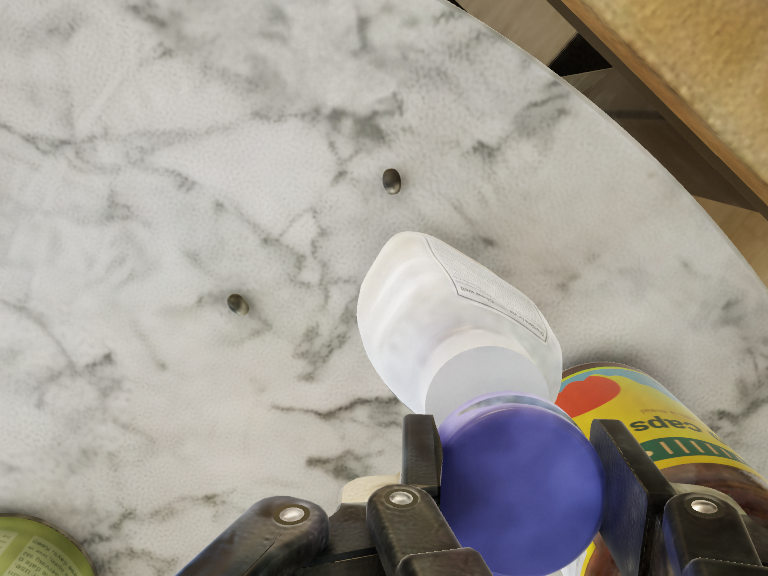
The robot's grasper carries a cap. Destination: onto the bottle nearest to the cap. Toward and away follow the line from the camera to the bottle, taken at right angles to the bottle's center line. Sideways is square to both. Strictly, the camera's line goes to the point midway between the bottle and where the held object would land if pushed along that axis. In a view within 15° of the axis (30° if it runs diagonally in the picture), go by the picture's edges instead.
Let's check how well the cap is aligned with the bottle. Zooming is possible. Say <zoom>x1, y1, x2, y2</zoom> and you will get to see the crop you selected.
<zoom>290, 206, 660, 576</zoom>
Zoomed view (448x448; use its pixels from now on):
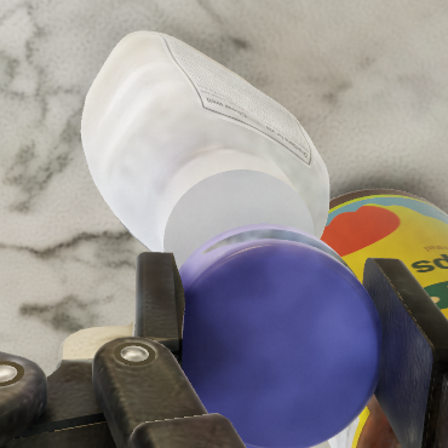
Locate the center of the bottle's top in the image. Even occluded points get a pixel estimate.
(239, 242)
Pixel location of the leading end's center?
(264, 322)
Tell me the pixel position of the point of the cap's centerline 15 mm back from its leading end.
(277, 354)
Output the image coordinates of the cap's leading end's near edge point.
(225, 230)
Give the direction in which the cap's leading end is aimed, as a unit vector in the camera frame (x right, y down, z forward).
[0.01, -0.12, 0.99]
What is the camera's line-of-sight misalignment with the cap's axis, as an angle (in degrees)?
23°
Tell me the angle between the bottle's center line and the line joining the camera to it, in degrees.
25°
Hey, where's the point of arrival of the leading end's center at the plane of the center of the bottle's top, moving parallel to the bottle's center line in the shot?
(237, 255)
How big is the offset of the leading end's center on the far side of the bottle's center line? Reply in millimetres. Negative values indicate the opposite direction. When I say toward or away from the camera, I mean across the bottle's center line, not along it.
2.8
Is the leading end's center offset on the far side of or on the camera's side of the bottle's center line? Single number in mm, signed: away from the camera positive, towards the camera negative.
2.8
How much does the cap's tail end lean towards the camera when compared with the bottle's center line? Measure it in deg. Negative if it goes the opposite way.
7
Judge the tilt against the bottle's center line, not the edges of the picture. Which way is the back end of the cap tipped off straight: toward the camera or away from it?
The back end is tipped toward the camera.
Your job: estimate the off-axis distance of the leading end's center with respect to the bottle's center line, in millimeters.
3.3 mm
